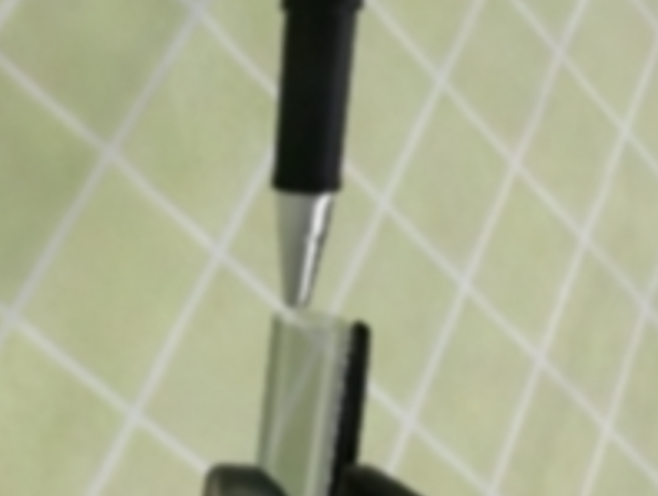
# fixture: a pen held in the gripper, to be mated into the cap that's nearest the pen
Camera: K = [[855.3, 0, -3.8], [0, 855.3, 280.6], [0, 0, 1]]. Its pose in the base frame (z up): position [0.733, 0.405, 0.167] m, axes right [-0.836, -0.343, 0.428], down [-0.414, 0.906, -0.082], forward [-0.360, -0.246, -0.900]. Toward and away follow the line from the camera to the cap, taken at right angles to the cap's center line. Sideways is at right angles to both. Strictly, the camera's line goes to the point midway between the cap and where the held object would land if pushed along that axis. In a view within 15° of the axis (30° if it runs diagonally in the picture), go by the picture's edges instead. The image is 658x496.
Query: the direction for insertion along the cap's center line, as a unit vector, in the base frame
[-0.45, 0.84, -0.30]

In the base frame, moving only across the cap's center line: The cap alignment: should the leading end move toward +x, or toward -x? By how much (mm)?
2 mm -x

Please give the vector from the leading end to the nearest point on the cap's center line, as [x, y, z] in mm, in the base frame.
[-1.5, -0.3, 1.3]

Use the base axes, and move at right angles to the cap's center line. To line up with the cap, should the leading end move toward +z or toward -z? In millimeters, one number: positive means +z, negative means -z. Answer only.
1
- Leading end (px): (295, 306)
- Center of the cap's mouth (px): (310, 319)
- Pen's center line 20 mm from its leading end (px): (308, 152)
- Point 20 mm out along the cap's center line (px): (330, 164)
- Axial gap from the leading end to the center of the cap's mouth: 1 mm
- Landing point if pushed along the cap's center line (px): (293, 317)
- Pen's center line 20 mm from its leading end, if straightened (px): (314, 151)
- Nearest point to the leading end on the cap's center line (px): (312, 307)
